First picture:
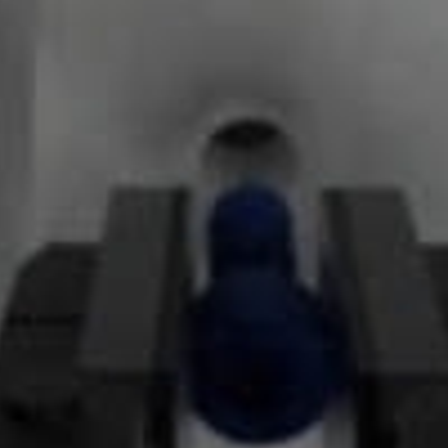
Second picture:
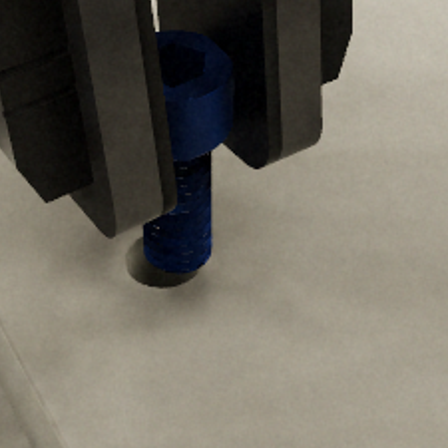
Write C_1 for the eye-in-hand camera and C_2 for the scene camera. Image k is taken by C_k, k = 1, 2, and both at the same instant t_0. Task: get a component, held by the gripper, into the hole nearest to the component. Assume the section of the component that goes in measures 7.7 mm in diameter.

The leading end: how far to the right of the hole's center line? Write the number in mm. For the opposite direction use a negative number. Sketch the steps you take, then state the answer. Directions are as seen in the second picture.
Leading end at x=177, y=250, hole at x=164, y=257
Gap along the axis ≈ 4.3 mm
Pushed straight in, it lands at x=178, y=277
Its miss has a component of 13.9 px right
Scale that way ≈ 8.59 px/mm
Offset = 13.9 / 8.59 = 1.6 mm
=> 1.6
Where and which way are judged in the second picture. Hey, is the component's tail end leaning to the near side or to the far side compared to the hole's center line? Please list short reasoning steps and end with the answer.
Leading end at x=177, y=250
20 mm back along its center line: x=174, y=113
If it were straight, that would be at x=174, y=109
The difference has a component of 4.0 px to the near side
At about 5.84 px/mm, that's 4.0 / 5.84 = 0.7 mm
Its tail end leans asin(0.7 / 20) = 2° that way, so its leading end points to the far side
=> Near side
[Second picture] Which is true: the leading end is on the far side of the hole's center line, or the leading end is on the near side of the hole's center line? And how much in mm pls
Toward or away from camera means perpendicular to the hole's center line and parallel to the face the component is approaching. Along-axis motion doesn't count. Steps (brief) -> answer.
The second picture: leading end at x=177, y=250, hole at x=164, y=257
The first picture: leading end at x=249, y=221, hole at x=249, y=165
Let g be the gap along the axis, d the offset away from the second picture's camera, and s the offset to the right in the second picture
s ≈ 1.6 mm
In the second picture it looks 0.7 mm out along the axis: 0.71 g + 0.7 d - 0.01 s = 0.7
In the first picture it looks 5.1 mm out along the axis: 0.43 g - 0.74 d + 0.51 s = 5.1
Solving: g = 4.3 mm, d = -3.3 mm
=> Near side, 3.3 mm
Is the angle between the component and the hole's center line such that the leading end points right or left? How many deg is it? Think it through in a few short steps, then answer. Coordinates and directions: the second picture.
Leading end at x=177, y=250
20 mm back along its center line: x=174, y=113
If it were straight, that would be at x=174, y=109
The difference has a component of 0.0 px right
At about 9.67 px/mm, that's 0.0 / 9.67 = 0.0 mm
Its tail end leans asin(0.0 / 20) = 0° that way
=> 0 deg
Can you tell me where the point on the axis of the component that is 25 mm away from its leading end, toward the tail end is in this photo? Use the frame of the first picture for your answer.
x=259, y=372
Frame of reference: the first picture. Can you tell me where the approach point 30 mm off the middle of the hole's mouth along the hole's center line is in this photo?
x=267, y=328
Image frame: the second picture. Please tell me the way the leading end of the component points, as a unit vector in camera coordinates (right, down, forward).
[-0.02, 0.82, 0.57]
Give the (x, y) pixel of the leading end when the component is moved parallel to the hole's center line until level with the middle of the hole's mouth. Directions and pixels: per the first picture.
x=247, y=200
